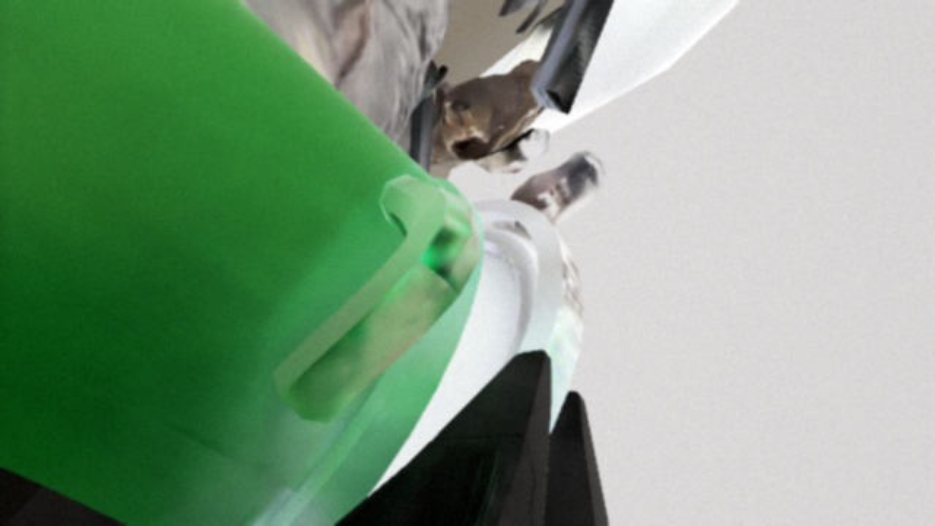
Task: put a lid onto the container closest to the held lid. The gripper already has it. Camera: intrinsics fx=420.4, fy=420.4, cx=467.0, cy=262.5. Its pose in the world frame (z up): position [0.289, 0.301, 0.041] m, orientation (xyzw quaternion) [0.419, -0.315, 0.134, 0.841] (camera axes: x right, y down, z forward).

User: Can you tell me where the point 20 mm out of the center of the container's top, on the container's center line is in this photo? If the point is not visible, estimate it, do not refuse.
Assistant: [348, 377]
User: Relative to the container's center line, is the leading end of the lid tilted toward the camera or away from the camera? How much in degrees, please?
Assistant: 1.5° toward
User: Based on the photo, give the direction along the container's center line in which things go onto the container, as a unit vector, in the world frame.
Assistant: [0.00, 0.00, -1.00]
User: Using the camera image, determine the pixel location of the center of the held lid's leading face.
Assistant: [354, 350]
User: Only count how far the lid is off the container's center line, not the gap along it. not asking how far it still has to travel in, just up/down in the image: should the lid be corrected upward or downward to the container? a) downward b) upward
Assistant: a
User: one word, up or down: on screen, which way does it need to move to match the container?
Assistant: down
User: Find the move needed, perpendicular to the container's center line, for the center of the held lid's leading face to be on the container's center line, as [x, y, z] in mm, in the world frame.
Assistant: [-8.5, 8.0, 0.0]
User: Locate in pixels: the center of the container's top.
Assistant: [314, 355]
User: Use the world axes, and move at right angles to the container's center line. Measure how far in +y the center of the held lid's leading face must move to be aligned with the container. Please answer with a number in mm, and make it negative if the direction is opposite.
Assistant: 8.0
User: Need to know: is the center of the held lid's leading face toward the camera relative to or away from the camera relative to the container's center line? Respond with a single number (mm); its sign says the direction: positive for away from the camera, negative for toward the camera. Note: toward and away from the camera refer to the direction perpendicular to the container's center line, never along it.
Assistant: -1.3
